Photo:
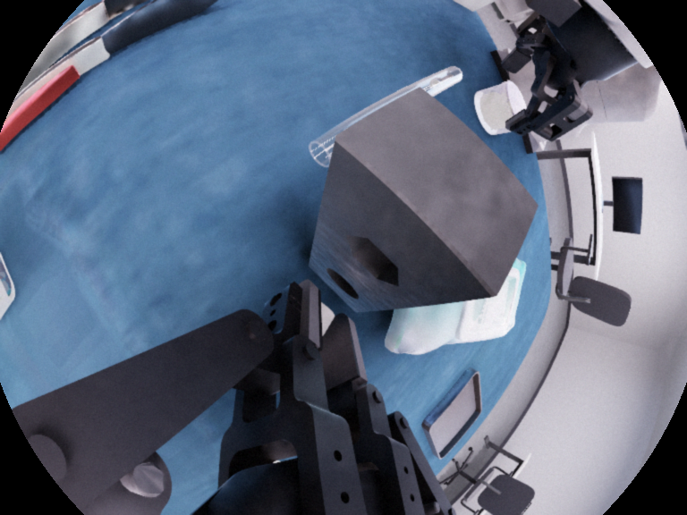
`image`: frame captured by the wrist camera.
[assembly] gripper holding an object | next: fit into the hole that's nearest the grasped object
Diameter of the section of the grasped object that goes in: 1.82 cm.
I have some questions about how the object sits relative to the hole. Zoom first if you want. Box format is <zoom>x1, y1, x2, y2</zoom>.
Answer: <zoom>270, 220, 380, 330</zoom>
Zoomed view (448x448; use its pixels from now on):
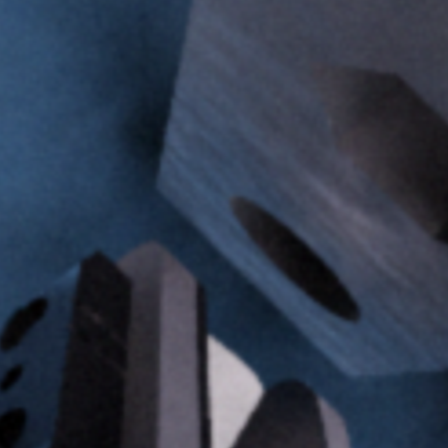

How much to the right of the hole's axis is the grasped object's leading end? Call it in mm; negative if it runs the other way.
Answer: 0.1

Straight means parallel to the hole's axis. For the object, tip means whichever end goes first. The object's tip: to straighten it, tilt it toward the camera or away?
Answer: Toward, by 6°.

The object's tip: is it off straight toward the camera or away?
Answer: Away, by 6°.

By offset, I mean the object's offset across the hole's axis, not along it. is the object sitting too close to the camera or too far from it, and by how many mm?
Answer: too close to the camera, 4.3 mm

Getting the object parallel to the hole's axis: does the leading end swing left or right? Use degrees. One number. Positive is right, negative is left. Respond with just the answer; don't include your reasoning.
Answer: 8

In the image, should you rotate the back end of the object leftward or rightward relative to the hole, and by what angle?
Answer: Leftward, 8°

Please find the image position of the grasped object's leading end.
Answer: (206, 350)

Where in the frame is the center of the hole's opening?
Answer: (293, 260)

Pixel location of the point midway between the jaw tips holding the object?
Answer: (181, 414)

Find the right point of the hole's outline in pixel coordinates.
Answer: (358, 322)

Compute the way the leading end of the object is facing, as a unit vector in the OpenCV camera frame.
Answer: [0.56, -0.73, 0.39]

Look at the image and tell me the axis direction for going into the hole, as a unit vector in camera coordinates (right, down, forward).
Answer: [0.68, -0.68, 0.28]

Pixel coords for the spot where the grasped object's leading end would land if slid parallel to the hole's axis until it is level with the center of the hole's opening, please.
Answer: (299, 255)

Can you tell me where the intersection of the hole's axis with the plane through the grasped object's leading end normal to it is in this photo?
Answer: (204, 352)
